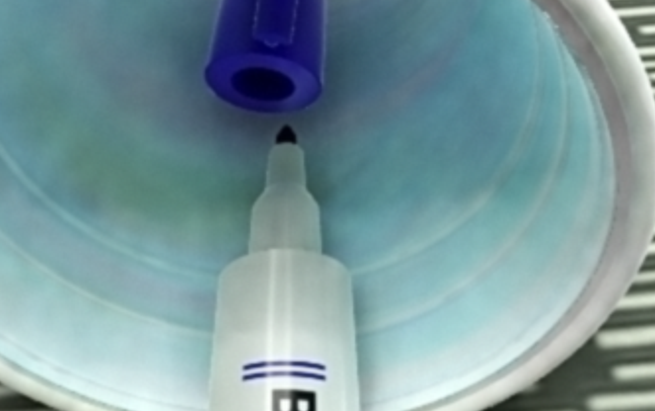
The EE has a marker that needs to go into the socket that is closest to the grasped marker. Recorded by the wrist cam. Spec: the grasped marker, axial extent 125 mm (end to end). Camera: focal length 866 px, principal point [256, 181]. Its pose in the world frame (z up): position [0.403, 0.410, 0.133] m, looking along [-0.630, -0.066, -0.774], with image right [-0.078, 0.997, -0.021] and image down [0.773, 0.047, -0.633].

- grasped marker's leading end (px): [286, 125]
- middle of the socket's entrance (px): [263, 84]
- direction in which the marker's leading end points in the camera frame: [0.03, -0.67, 0.74]
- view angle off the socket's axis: 46°
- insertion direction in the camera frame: [0.10, -0.79, 0.61]
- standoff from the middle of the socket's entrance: 7.4 mm
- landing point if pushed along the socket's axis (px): [289, 97]
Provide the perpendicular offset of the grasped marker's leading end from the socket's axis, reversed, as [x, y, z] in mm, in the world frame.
[0.0, -5.0, 3.2]
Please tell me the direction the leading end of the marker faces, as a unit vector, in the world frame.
[-0.99, -0.05, -0.15]
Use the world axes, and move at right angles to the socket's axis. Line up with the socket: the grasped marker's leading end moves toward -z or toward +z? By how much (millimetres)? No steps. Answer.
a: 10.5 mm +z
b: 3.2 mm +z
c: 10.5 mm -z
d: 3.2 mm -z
b
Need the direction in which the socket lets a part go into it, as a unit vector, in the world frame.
[-1.00, 0.02, 0.03]
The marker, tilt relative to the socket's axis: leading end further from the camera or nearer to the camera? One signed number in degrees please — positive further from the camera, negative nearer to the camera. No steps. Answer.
10
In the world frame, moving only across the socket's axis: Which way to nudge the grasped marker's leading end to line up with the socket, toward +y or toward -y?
-y
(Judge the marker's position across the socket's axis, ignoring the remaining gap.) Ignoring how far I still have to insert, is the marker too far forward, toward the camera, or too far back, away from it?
It's too far back.
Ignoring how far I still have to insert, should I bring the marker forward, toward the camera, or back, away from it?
I should bring it forward.
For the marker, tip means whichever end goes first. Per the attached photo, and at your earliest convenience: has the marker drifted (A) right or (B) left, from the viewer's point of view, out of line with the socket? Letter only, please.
A
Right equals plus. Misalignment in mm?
5.3 mm
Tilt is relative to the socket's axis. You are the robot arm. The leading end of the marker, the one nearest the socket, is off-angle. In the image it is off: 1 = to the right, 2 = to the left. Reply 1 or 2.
2
